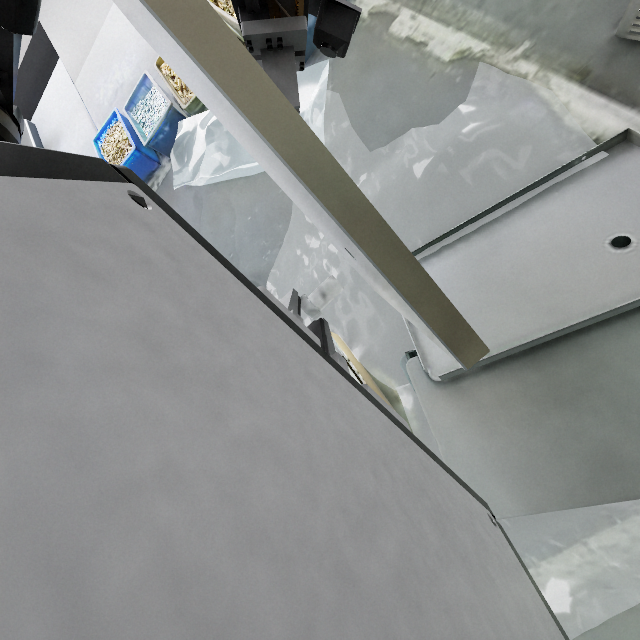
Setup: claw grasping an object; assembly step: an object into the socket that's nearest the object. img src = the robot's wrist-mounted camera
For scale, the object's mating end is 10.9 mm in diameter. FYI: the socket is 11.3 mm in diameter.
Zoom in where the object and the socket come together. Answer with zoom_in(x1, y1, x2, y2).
zoom_in(270, 230, 380, 340)
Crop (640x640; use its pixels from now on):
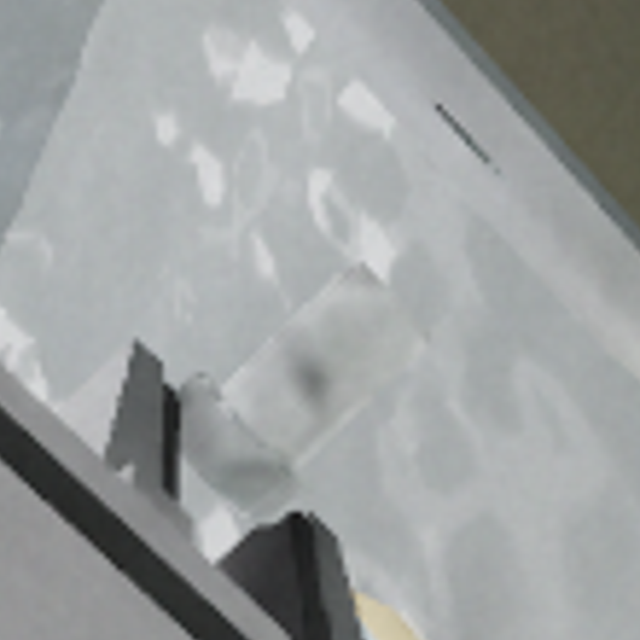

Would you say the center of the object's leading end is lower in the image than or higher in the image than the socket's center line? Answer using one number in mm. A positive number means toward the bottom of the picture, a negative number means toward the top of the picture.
5.4

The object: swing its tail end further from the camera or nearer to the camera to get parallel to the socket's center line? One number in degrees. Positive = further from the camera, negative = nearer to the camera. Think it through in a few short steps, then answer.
If it were straight, the object would be seen about 92° from end-on
It's seen about 89° from end-on
Its tail end leans 92 - 89 = 3° nearer to the camera, so its leading end points further from the camera
Answer: 3
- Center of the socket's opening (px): (473, 144)
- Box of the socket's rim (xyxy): [432, 100, 515, 189]
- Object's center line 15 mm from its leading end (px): (284, 404)
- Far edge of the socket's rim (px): (471, 148)
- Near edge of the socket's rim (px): (475, 141)
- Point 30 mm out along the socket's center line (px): (245, 366)
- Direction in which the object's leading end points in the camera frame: [0.72, -0.68, -0.12]
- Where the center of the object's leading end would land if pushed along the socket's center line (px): (511, 187)
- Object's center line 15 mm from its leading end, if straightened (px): (285, 404)
